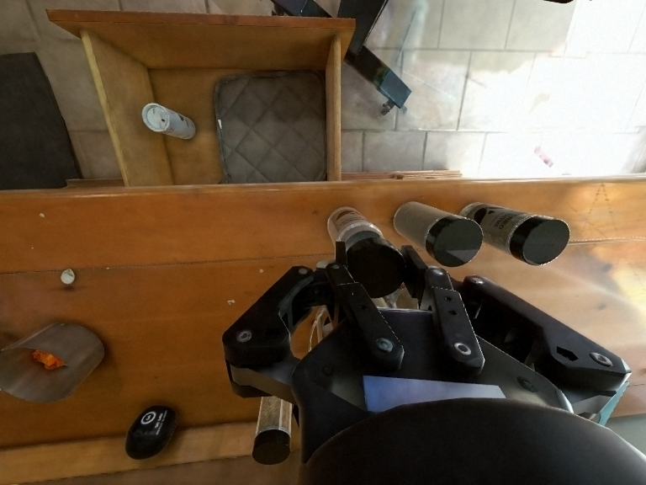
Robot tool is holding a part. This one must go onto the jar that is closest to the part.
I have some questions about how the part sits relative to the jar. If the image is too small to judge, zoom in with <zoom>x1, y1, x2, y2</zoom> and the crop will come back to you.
<zoom>330, 210, 430, 310</zoom>
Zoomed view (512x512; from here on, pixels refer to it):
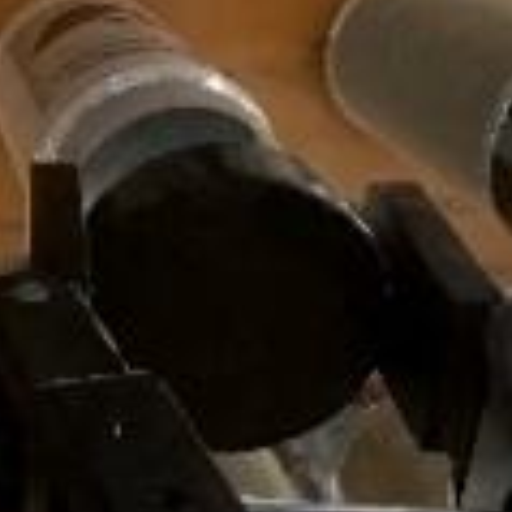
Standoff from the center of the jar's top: 18.7 mm
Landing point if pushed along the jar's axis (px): [181, 230]
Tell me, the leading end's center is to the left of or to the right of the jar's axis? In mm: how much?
Right, 0.6 mm
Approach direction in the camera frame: [-0.09, -0.34, 0.94]
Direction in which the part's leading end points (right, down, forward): [0.05, -0.40, 0.91]
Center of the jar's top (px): [178, 217]
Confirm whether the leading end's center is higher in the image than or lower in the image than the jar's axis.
Lower
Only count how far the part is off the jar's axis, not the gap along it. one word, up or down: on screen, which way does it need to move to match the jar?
up
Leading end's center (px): [215, 280]
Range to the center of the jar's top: 18.5 cm
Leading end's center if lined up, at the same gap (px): [213, 266]
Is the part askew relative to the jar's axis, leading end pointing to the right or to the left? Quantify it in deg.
Right, 8.3°
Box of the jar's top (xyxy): [55, 98, 299, 329]
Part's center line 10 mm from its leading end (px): [226, 315]
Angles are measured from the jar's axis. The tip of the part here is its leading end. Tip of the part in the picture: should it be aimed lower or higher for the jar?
lower
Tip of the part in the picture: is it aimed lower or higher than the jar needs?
higher
